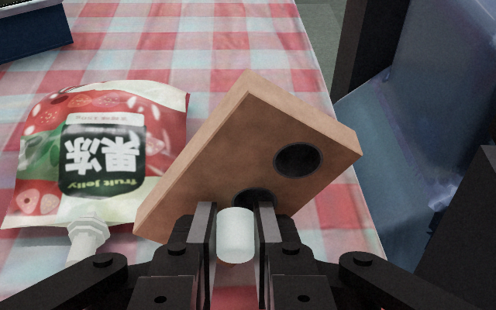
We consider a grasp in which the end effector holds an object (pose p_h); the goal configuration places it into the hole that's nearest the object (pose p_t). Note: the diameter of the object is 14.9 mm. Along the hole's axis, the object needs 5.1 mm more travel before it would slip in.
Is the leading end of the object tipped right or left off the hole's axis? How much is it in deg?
2° right

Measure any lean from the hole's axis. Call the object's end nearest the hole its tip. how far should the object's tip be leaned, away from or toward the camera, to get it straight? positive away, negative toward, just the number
+10°

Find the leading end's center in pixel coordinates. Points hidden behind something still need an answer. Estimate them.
(236, 216)

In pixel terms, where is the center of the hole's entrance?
(254, 203)

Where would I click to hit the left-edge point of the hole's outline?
(233, 203)

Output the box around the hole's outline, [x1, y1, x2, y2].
[233, 188, 275, 216]

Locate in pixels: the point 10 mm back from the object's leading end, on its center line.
(235, 241)

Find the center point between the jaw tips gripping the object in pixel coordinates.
(235, 233)

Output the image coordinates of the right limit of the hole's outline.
(275, 202)

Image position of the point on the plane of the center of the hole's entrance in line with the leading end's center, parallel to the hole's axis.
(235, 206)

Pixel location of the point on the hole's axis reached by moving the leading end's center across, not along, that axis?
(255, 213)
